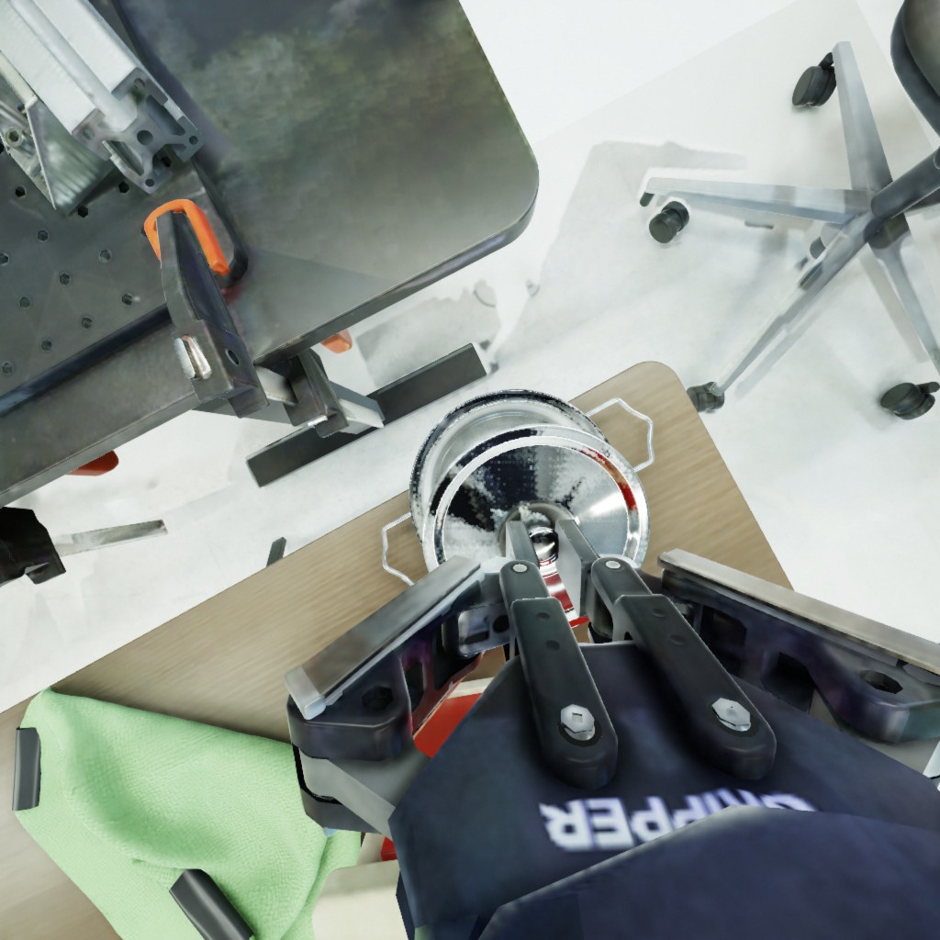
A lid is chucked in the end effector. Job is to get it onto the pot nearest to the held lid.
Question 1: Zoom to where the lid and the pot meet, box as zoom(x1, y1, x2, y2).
zoom(320, 280, 750, 710)
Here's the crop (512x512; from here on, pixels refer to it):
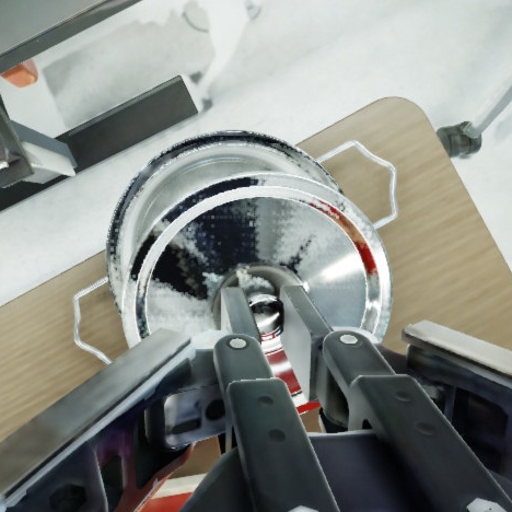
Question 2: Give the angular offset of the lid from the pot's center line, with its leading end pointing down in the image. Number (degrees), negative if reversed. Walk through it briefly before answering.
Leading end at [256, 304]
10 mm back along its center line: [262, 317]
If it were straight, that would be at [259, 310]
The difference has a component of 7.0 px down in the image
At about 2.92 px/mm, that's 7.0 / 2.92 = 2.4 mm
Its tail end leans asin(2.4 / 10) = 14° that way, so its leading end points up in the image
Answer: -14
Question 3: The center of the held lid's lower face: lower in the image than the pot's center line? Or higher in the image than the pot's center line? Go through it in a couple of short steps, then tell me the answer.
Leading end at [256, 304], pot at [231, 258]
Gap along the axis ≈ 14.8 mm
Pushed straight on, it lands at [253, 297]
Its miss has a component of 39.2 px down in the image
Scale that way ≈ 2.55 px/mm
Offset = 39.2 / 2.55 = 15.4 mm
Answer: Lower
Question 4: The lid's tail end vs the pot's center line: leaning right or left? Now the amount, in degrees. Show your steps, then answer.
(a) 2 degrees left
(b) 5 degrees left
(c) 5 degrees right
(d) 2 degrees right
Leading end at [256, 304]
10 mm back along its center line: [262, 317]
If it were straight, that would be at [259, 310]
The difference has a component of 2.8 px right
At about 2.97 px/mm, that's 2.8 / 2.97 = 0.9 mm
Its tail end leans asin(0.9 / 10) = 5° that way, so its leading end points left
Answer: c
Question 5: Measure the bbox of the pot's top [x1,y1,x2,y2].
[105, 129, 361, 384]
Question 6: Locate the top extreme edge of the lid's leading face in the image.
[264, 170]
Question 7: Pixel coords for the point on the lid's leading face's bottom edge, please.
[250, 420]
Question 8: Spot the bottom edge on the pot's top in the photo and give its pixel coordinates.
[230, 385]
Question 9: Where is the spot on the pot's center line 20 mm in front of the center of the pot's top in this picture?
[234, 263]
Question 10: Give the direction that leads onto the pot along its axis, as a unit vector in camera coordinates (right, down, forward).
[0.06, -0.03, 1.00]
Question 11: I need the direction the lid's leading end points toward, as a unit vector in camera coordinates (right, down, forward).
[-0.04, -0.27, 0.96]
